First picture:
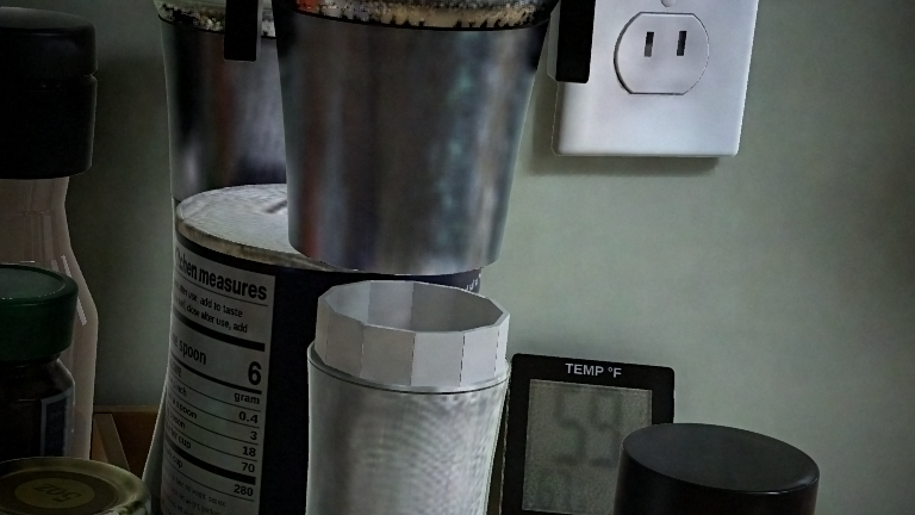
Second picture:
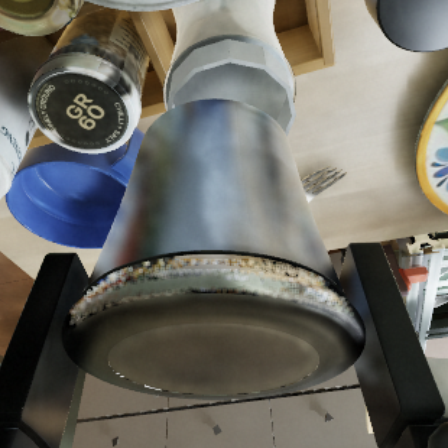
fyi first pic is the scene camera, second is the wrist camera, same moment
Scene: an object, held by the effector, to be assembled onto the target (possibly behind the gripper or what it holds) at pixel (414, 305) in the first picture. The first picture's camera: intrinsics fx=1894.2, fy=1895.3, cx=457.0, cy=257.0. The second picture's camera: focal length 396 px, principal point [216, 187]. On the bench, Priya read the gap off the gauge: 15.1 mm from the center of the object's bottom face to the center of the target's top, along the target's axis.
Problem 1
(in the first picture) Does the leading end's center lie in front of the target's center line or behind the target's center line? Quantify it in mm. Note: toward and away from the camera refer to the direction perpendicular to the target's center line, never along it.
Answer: 5.2 mm in front

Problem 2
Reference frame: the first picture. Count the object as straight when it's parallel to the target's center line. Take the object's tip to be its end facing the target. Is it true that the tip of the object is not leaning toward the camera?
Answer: Yes

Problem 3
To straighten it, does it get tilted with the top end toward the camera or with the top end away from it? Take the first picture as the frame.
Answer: Top away
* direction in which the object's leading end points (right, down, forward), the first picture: [-0.07, 0.96, 0.27]

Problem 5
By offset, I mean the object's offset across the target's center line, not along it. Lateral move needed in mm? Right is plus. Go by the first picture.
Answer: 5.5 mm
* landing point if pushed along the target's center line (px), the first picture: [389, 309]
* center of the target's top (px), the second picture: [230, 118]
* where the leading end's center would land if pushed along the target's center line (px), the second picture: [214, 131]
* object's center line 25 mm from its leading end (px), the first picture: [402, 136]
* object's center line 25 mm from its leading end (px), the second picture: [214, 222]
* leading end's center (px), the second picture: [215, 160]
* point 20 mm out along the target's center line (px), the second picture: [233, 158]

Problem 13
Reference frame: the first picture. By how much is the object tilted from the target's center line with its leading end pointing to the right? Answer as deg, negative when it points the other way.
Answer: +1
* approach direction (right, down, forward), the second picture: [-0.02, -0.72, 0.69]
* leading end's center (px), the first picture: [395, 245]

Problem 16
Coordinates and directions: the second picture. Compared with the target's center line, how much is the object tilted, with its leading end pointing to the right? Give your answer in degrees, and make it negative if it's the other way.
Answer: +1

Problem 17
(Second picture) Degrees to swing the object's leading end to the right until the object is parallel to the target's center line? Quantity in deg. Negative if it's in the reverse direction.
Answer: -1
